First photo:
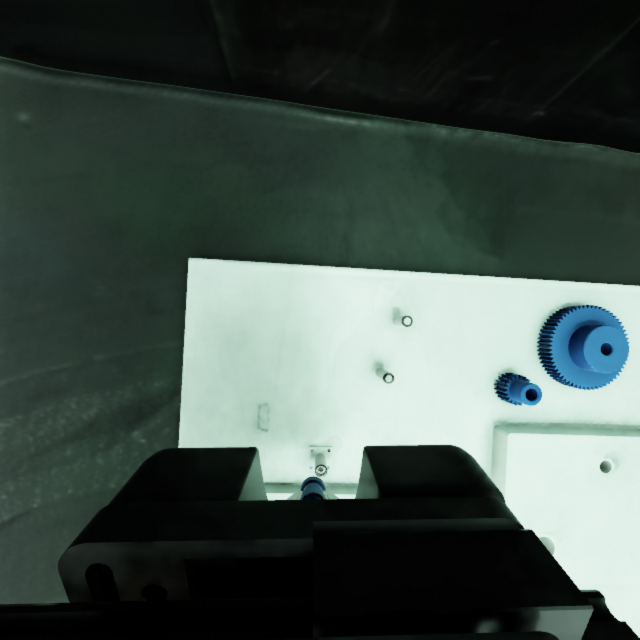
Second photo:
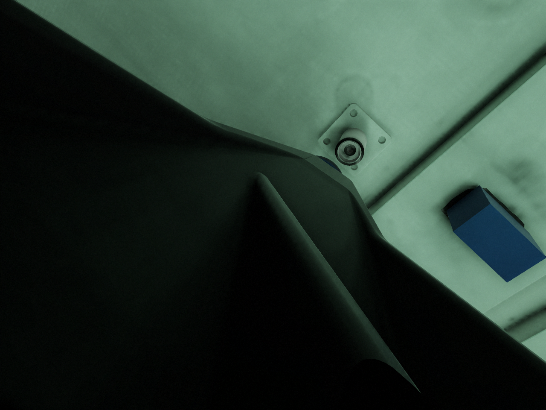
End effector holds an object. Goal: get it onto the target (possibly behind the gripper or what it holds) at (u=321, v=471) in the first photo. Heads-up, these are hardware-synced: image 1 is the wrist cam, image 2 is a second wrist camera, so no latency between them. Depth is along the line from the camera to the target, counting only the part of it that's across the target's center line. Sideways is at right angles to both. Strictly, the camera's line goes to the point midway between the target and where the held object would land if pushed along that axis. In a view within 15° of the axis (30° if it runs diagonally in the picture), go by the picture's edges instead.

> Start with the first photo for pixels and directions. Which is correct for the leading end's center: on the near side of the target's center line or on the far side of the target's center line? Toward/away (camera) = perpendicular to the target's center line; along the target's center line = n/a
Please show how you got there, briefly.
The first photo: leading end at (313, 488), target at (321, 471)
The second photo: leading end at (316, 183), target at (349, 152)
Let g be the gap along the axis, d the offset away from the first photo's camera, and s the offset to the right in the first photo
s ≈ -5.7 mm
In the first photo it looks 8.2 mm out along the axis: 0.52 g + 0.85 d + 0.02 s = 8.2
In the second photo it looks -4.9 mm across the axis (right is positive): 0.96 d + 0.29 s = -4.9
Solving: g = 21.5 mm, d = -3.4 mm
So: near side
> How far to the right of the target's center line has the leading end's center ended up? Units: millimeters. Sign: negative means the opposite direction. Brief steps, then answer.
Leading end at (313, 488), target at (321, 471)
Gap along the axis ≈ 21.4 mm
Pushed straight on, it lands at (312, 467)
Its miss has a component of 8.6 px left
Scale that way ≈ 1.51 px/mm
Offset = 8.6 / 1.51 = 5.7 mm
So: -5.7
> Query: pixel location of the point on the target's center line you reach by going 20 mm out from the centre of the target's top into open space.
(323, 492)
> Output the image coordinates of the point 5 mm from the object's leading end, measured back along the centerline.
(313, 494)
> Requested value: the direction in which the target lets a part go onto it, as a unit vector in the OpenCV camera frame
[-0.05, 0.00, 1.00]
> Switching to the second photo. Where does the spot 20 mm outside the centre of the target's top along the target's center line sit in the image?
(341, 172)
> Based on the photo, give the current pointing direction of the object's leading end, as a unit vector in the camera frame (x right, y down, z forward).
[0.34, -0.33, 0.88]
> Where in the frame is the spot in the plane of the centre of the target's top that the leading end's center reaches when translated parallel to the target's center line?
(328, 160)
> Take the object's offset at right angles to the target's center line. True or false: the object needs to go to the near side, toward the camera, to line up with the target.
True
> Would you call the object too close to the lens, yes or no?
No
